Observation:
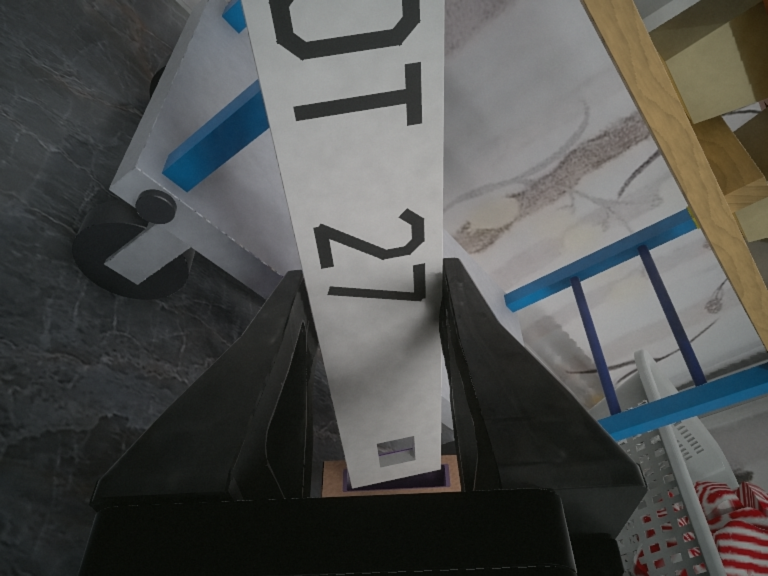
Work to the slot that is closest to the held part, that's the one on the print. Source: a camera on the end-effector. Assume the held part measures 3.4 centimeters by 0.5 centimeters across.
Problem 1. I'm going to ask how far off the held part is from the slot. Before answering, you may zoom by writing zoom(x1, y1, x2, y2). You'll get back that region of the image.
zoom(230, 220, 560, 550)
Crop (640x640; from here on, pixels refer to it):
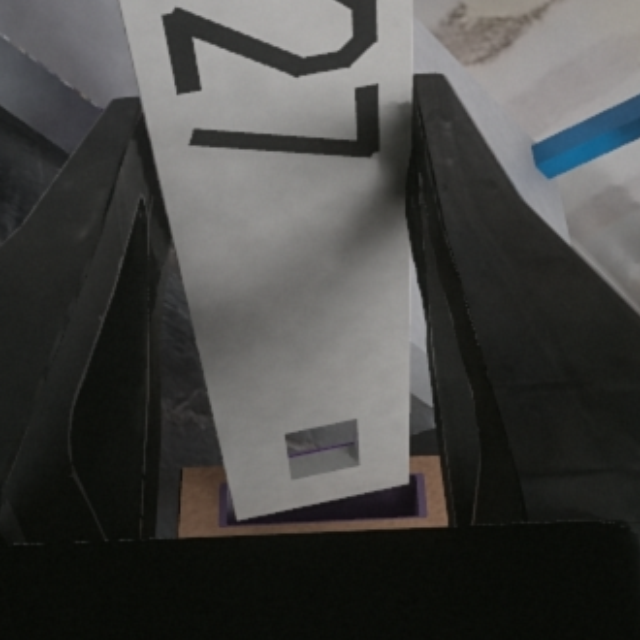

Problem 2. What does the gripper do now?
Twist the held part 10 deg clockwise, as seen from its back end. Then slide it straight in.

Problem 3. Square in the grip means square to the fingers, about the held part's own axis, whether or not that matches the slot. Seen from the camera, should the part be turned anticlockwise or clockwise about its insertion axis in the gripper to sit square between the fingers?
Clockwise

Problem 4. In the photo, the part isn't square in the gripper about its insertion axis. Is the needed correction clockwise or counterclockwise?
Clockwise

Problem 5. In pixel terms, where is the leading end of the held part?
(320, 490)

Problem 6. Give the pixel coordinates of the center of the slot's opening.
(321, 499)

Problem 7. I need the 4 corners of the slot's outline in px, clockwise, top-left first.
(227, 483), (416, 474), (419, 516), (226, 525)

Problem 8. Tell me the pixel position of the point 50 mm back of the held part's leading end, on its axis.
(305, 346)

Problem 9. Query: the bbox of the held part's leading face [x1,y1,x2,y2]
[232, 461, 409, 521]

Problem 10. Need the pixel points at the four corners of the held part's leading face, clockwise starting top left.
(232, 497), (402, 461), (409, 484), (236, 521)

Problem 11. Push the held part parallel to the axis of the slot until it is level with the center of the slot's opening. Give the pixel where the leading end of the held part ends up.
(322, 500)

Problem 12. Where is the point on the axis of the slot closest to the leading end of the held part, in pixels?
(320, 489)
